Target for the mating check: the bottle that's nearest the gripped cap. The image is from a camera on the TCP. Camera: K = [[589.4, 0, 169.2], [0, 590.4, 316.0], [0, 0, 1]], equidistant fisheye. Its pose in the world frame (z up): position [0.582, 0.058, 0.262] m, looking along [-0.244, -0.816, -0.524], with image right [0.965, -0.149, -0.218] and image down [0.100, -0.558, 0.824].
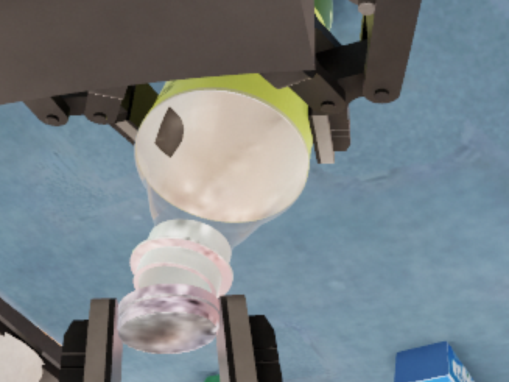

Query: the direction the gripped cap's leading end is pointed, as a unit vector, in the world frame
[-0.23, 0.13, -0.96]
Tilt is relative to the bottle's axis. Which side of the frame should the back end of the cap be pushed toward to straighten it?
Left
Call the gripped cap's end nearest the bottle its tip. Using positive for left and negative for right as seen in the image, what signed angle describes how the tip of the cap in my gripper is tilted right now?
15°
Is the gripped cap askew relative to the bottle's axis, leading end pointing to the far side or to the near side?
Near side
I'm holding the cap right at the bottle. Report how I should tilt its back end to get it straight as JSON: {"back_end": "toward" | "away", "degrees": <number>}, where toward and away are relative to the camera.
{"back_end": "toward", "degrees": 3}
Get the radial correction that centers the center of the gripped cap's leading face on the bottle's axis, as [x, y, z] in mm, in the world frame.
[-1.0, -3.8, 0.0]
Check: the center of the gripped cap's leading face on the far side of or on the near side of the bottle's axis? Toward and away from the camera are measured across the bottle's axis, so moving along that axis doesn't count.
Near side
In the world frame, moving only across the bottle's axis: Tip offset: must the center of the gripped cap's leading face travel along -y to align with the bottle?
Yes
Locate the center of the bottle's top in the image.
[174, 290]
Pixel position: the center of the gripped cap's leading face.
[168, 308]
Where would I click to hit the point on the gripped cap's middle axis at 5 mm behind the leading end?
[169, 324]
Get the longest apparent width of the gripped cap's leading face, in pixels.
102
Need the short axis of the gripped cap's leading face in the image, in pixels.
48
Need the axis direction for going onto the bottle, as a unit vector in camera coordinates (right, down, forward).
[0.22, -0.82, 0.52]
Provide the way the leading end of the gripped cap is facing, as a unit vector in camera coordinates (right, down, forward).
[-0.03, -0.89, 0.45]
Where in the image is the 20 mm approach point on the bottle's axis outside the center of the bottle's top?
[158, 349]
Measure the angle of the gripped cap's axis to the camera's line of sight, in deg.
62
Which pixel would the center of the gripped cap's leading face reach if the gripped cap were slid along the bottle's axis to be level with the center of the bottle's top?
[175, 282]
